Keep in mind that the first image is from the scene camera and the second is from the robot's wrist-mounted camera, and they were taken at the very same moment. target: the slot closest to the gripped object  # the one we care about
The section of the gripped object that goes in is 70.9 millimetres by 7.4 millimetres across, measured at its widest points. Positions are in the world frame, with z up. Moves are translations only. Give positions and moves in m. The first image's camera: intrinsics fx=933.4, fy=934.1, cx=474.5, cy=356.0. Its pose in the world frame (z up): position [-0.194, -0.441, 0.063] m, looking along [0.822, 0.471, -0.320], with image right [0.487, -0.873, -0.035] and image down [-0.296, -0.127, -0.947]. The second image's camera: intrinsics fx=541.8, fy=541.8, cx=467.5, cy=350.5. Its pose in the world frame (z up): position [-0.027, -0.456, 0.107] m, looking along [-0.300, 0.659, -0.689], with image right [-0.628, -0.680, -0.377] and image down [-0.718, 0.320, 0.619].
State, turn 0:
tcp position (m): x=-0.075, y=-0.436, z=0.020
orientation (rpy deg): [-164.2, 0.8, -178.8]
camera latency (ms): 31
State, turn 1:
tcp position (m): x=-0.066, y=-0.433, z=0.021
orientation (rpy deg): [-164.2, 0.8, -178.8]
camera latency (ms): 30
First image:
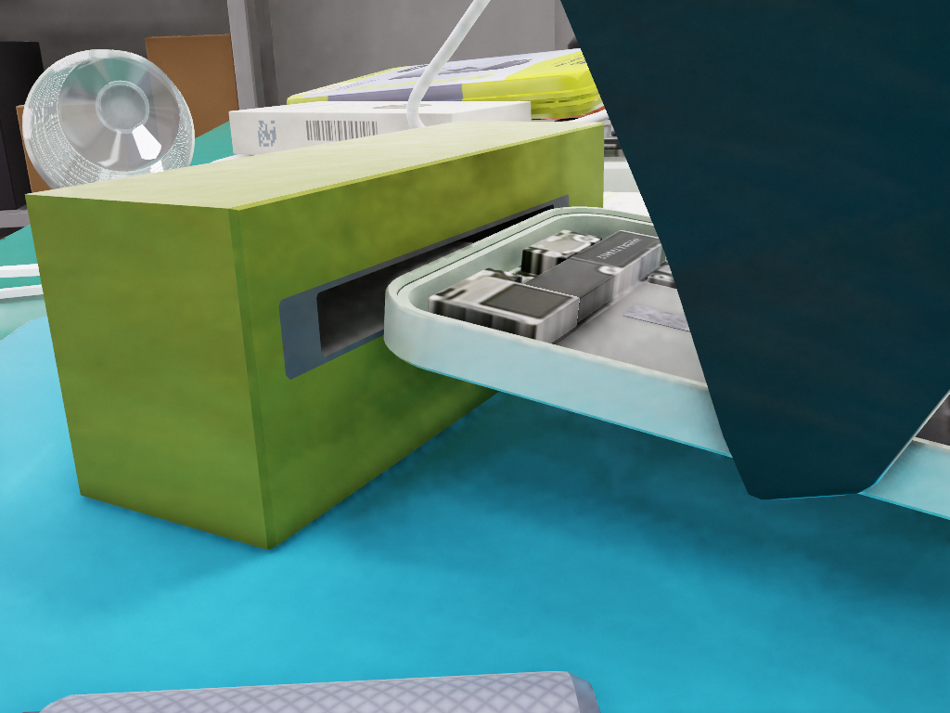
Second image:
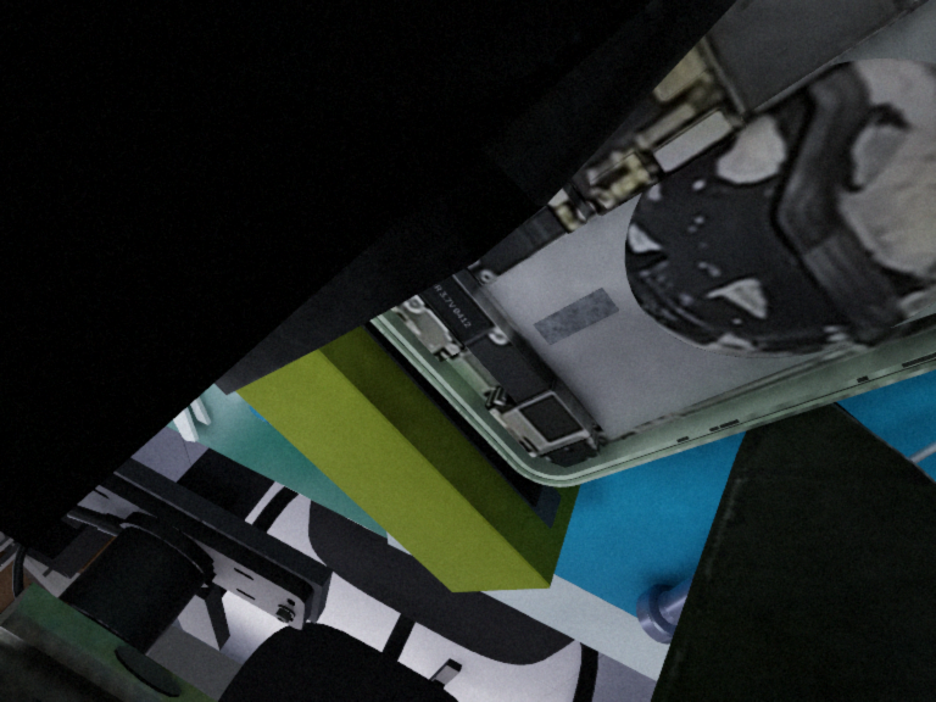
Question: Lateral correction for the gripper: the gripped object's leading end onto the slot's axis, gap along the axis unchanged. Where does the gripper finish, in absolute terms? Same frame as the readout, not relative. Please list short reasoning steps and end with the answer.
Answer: Now at x=-0.066, y=-0.433, z=0.021
Move by x=-0.002, y=0.000, z=-0.001
x: -0.066 - 0.002 = -0.068
y: -0.433 + 0.000 = -0.433
z: 0.021 - 0.001 = 0.020
So: x=-0.068, y=-0.433, z=0.020

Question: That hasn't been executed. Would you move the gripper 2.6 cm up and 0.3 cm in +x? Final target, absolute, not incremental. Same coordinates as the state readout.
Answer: x=-0.063, y=-0.433, z=0.047

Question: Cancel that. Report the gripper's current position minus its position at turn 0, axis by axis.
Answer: x=0.009, y=0.003, z=0.001
